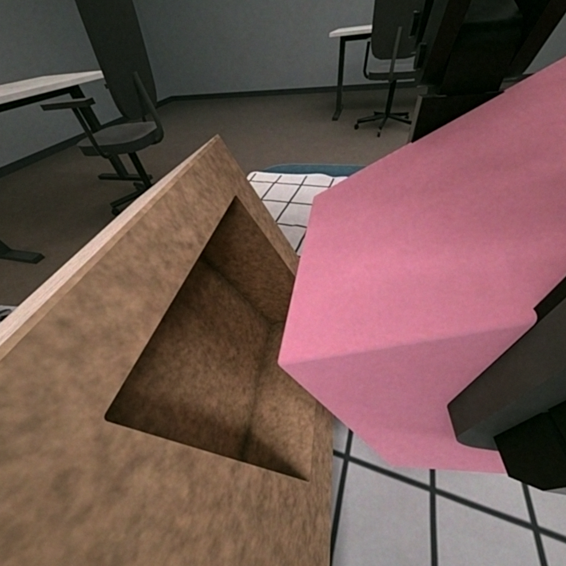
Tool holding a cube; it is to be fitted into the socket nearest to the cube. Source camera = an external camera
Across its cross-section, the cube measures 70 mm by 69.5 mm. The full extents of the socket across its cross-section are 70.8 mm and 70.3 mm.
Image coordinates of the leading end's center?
(349,324)

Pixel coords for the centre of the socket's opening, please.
(272,338)

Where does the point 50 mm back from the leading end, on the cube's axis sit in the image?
(542,280)

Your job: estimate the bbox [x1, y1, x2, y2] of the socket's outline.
[101, 194, 322, 482]

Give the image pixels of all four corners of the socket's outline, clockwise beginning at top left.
(235,194), (322,314), (309,482), (101,419)

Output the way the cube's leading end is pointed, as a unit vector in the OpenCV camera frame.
[-0.83, 0.26, 0.49]

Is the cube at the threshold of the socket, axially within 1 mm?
No

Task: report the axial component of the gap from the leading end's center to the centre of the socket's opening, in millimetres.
21.7 mm

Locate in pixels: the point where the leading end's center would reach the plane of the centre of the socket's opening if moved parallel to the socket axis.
(296,334)

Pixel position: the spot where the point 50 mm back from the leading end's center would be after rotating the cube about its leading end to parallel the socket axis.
(543,289)

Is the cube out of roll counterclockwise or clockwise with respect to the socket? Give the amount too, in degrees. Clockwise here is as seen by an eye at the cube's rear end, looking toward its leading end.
Clockwise, 3.6 deg

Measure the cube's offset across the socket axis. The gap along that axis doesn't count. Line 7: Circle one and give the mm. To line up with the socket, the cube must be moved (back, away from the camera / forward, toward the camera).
Forward, toward the camera, 17.2 mm

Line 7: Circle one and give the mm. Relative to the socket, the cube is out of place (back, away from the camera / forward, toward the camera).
Back, away from the camera, 17.2 mm

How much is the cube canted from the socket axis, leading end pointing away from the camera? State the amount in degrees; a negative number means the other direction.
+1.1

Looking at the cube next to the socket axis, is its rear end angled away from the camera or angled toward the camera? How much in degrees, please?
Toward, 1.1 deg
